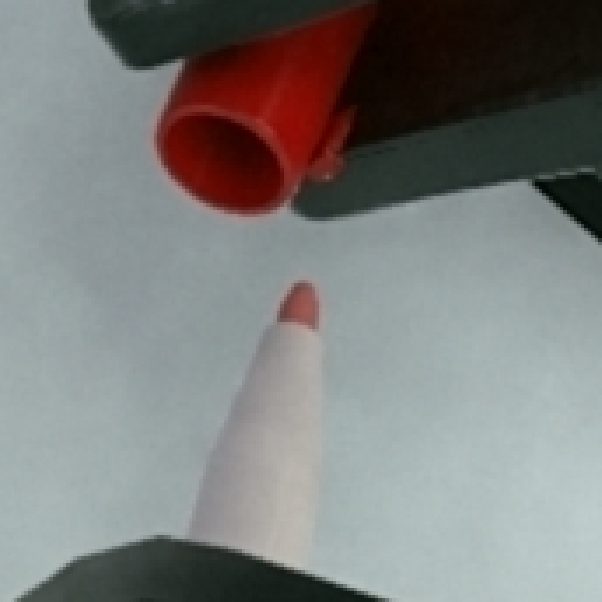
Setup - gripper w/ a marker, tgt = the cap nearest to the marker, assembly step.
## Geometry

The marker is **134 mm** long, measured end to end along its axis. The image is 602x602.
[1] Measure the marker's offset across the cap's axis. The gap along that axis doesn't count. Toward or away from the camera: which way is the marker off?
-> Away from the camera
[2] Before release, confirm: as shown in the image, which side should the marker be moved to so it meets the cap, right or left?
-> Left
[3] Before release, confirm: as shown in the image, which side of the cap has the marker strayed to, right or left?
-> Right
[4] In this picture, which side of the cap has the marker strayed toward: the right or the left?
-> It has strayed toward the right.
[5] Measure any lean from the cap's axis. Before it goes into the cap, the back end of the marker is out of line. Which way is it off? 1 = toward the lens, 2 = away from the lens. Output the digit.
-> 2
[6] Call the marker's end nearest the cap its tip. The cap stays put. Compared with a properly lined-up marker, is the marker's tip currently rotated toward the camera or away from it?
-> The tip is rotated 3° toward the camera.
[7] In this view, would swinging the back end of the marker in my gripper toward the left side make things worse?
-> No
